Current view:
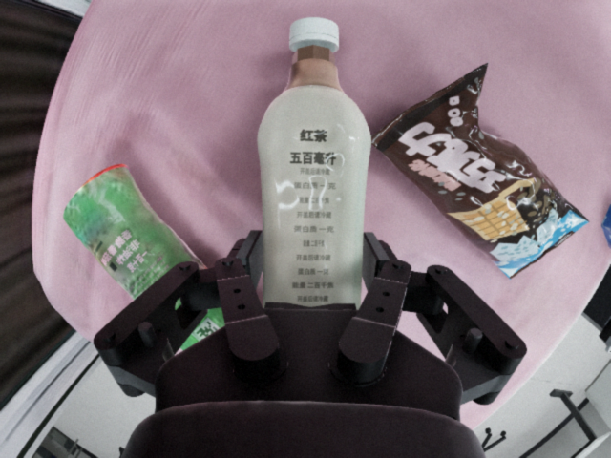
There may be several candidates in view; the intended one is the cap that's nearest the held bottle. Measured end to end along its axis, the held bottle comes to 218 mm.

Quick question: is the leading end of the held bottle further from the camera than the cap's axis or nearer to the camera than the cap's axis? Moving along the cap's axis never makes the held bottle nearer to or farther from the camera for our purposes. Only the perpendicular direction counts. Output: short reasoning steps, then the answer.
Leading end at [313, 56], cap at [314, 47]
Gap along the axis ≈ 7.1 mm
Pushed straight in, it lands at [313, 45]
Its miss has a component of 2.0 px nearer to the camera
Scale that way ≈ 0.54 px/mm
Offset = 2.0 / 0.54 = 3.7 mm
Final answer: Nearer
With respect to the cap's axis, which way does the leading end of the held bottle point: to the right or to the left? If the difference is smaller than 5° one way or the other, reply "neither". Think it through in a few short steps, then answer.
Leading end at [313, 56]
50 mm back along its center line: [313, 130]
If it were straight, that would be at [312, 133]
The difference has a component of 0.3 px to the right
At about 1.72 px/mm, that's 0.3 / 1.72 = 0.2 mm
Its back end leans asin(0.2 / 50) = 0° that way
Final answer: neither
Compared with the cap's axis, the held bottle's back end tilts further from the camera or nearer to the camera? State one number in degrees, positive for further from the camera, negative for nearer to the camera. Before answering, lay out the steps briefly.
If it were straight, the held bottle would be seen about 71° from end-on
It's seen about 57° from end-on
Its back end leans 71 - 57 = 14° nearer to the camera, so its leading end points further from the camera
Final answer: -14
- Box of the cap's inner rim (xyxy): [292, 40, 335, 54]
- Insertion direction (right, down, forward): [0.01, -0.95, -0.30]
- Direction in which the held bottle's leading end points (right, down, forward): [0.01, -1.00, -0.07]
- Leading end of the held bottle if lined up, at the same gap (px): [314, 57]
